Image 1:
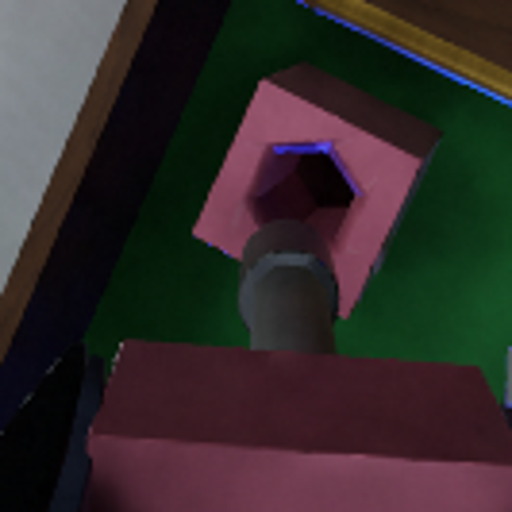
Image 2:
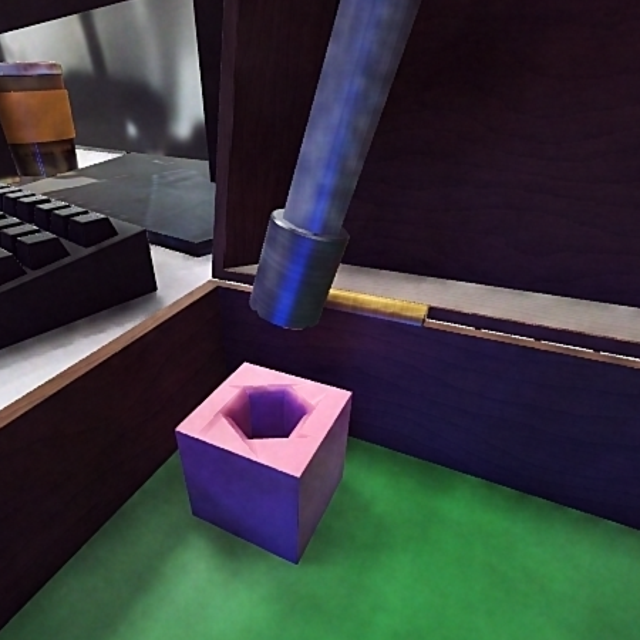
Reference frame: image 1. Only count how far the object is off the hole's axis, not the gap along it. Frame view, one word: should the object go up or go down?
up
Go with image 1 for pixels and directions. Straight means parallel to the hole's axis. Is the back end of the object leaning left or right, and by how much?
Right, 16°
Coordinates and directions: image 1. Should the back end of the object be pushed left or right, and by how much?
Left, 16°
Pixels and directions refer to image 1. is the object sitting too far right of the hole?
yes
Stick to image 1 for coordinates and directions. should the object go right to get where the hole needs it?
no
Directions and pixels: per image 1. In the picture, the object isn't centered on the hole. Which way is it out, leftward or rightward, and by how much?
Rightward, 3.5 mm
